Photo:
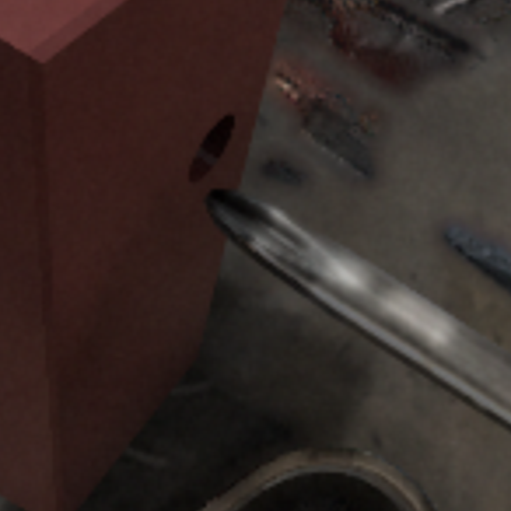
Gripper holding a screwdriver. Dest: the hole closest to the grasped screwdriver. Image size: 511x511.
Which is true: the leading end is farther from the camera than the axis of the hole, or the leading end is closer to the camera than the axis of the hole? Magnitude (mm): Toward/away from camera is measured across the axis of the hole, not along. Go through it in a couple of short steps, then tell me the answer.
Leading end at [206, 195], hole at [211, 149]
Gap along the axis ≈ 4.2 mm
Pushed straight in, it lands at [159, 166]
Its miss has a component of 34.6 px closer to the camera
Scale that way ≈ 3.69 px/mm
Offset = 34.6 / 3.69 = 9.4 mm
Answer: 9.4 mm closer

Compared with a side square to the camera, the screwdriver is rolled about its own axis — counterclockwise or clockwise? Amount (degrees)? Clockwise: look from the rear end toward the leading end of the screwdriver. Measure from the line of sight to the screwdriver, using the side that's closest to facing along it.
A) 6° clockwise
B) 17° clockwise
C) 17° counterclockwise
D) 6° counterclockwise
B

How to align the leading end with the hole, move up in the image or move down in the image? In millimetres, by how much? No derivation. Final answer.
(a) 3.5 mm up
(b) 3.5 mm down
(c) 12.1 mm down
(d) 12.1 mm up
a

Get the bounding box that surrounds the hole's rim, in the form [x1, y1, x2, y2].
[188, 114, 234, 183]

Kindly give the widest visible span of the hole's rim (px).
80

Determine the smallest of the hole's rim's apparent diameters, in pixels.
23

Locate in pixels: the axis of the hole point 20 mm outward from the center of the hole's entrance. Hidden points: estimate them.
[405, 268]

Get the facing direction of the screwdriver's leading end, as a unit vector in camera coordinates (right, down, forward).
[-0.83, -0.55, -0.05]
